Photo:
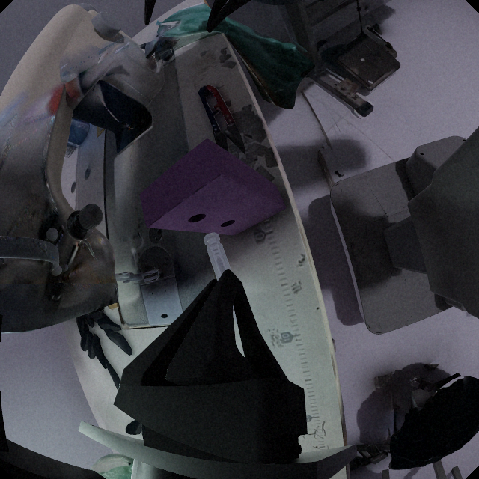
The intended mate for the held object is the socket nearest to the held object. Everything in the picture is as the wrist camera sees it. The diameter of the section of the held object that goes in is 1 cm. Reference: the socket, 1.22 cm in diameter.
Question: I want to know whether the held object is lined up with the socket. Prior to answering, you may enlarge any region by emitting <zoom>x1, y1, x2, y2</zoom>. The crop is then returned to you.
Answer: <zoom>160, 190, 260, 290</zoom>
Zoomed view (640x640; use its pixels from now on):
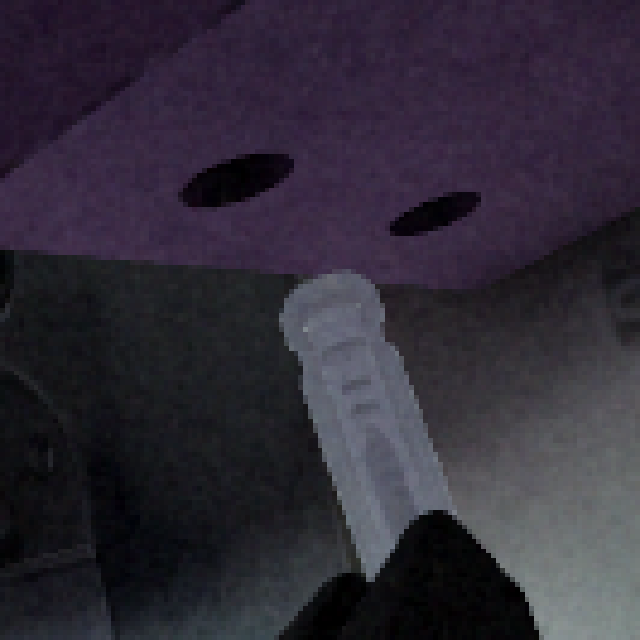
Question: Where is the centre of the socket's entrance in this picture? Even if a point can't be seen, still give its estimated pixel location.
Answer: x=237, y=181
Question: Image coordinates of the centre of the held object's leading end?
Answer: x=321, y=286
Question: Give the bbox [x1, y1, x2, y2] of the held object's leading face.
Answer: [276, 266, 367, 306]
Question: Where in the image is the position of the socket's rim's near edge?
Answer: x=229, y=159
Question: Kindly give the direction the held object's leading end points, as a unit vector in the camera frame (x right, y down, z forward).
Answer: [-0.34, -0.91, 0.22]
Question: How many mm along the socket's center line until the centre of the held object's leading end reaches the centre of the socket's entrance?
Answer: 14.1 mm
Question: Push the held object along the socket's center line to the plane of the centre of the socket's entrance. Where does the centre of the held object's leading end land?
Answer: x=278, y=159
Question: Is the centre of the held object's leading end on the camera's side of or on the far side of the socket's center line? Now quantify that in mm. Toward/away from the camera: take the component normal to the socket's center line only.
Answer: Camera's side, 1.9 mm
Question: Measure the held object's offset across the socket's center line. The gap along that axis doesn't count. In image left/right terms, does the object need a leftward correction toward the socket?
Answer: Yes
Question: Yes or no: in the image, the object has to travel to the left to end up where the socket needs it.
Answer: Yes
